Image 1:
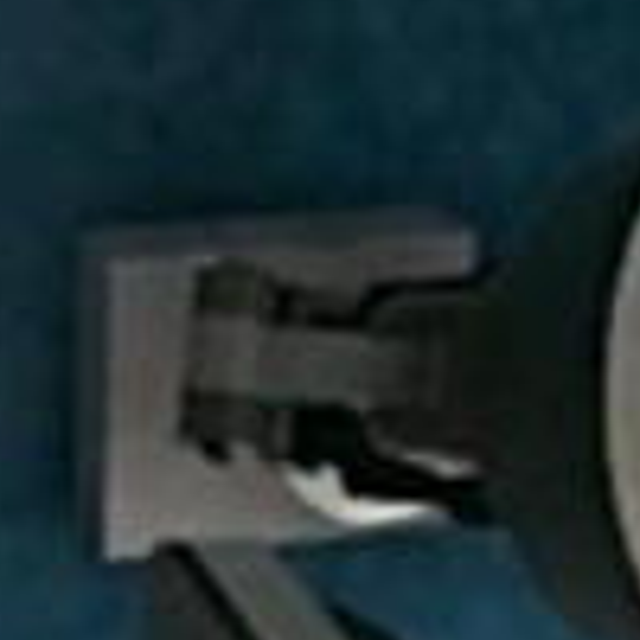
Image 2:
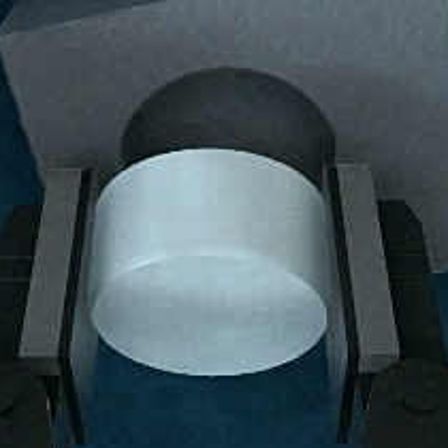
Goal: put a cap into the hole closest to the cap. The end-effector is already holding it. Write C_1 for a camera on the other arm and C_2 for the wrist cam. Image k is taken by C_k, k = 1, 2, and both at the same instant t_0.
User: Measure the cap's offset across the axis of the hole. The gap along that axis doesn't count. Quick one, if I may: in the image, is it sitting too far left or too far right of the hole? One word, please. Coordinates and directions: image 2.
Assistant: left
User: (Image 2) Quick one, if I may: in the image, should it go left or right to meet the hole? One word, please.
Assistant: right
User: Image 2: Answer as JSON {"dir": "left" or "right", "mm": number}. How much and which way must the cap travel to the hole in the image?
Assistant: {"dir": "right", "mm": 2}
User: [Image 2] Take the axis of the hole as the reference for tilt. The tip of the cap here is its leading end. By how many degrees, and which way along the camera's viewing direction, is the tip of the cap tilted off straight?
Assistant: 25.9° toward the camera
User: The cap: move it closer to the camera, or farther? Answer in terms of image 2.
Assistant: Farther
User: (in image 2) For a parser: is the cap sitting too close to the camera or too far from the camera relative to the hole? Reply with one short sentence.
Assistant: It is too close to the camera.
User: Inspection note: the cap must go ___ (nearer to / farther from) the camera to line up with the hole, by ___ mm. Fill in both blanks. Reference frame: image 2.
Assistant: Farther from, 1 mm
